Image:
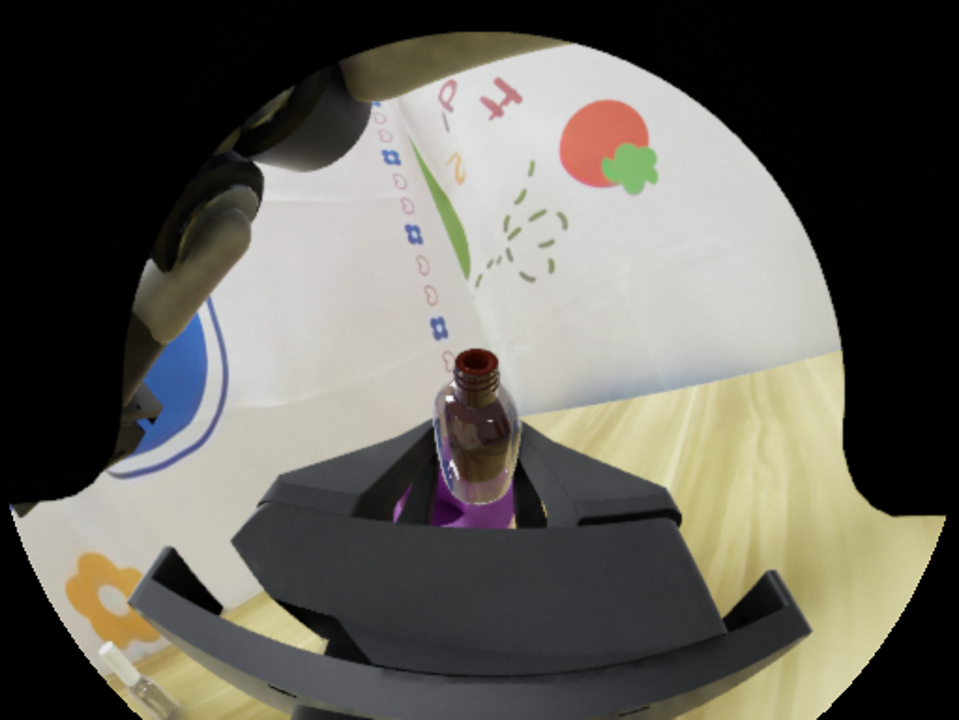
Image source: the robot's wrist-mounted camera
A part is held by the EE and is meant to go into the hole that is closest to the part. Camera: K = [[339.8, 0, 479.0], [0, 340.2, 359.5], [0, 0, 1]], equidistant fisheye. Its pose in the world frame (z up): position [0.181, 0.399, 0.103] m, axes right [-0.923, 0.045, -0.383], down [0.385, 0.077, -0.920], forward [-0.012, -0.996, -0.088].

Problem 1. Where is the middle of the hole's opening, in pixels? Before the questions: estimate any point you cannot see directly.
x=433, y=490

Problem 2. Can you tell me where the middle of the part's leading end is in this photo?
x=475, y=470

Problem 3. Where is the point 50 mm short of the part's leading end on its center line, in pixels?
x=476, y=367

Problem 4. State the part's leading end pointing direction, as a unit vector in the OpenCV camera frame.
[-0.01, 0.79, 0.61]

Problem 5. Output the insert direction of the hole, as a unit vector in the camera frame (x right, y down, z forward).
[-0.01, 0.87, 0.49]

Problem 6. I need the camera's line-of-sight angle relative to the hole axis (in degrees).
39°

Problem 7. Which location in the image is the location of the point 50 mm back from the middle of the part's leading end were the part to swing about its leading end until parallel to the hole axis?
x=476, y=354

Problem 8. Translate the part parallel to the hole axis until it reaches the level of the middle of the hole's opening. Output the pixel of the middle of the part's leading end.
x=475, y=492

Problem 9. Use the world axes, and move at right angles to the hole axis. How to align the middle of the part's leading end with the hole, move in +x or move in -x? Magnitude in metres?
+x, 0.0159 m

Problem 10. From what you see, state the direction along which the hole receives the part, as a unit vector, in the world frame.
[0.34, -0.43, -0.84]

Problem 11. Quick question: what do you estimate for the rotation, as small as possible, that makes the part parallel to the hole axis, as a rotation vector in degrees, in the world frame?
[7, 0, 3]

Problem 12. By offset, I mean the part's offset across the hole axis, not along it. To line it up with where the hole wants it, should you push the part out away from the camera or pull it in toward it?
Push out

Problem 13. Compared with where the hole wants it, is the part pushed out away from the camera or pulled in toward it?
Pulled in

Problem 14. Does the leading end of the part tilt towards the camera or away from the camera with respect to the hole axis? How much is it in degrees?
away, 8°
